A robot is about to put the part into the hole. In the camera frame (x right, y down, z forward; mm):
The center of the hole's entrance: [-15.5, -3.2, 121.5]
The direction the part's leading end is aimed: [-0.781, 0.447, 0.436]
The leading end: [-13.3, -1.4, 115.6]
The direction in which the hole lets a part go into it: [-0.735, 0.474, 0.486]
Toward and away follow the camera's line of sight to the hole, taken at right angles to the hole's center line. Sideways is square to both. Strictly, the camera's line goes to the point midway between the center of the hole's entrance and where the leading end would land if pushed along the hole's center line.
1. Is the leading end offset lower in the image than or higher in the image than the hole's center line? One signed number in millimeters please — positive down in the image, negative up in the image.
2.2

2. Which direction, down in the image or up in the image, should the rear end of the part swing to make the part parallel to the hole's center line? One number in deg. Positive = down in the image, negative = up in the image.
-3.0

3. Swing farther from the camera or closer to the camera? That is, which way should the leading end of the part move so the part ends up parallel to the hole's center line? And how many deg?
Farther, 2.9°

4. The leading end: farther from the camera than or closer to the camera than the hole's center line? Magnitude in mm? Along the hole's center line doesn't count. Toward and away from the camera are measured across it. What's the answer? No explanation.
Closer, 5.0 mm
